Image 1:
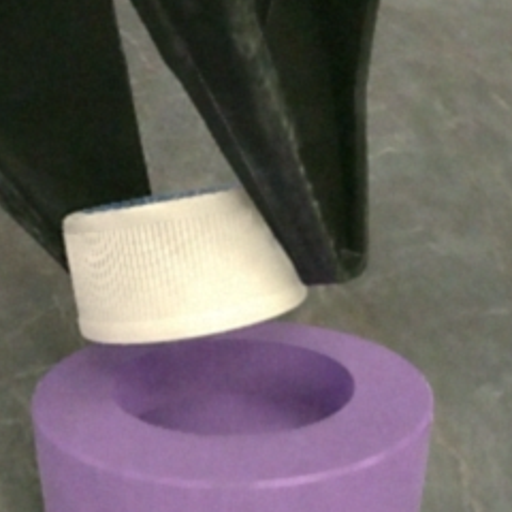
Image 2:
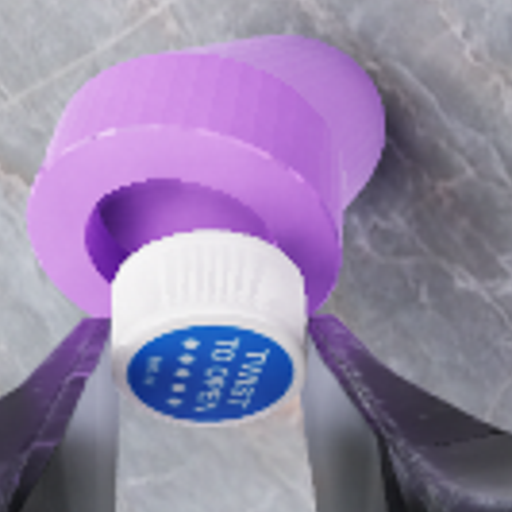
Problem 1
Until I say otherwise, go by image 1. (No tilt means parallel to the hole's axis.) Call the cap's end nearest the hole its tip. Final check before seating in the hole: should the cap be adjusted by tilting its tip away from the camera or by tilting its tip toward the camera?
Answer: It should be adjusted by tilting its tip 5° away from the camera.

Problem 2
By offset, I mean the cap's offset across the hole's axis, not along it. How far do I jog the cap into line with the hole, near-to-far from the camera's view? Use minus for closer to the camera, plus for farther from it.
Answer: -3 mm

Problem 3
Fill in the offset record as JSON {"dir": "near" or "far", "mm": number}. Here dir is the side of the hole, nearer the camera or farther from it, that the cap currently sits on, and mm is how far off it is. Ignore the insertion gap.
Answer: {"dir": "far", "mm": 3}

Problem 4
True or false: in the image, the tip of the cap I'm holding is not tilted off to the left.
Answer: True

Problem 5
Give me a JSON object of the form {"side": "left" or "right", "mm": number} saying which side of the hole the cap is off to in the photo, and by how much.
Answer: {"side": "left", "mm": 5}
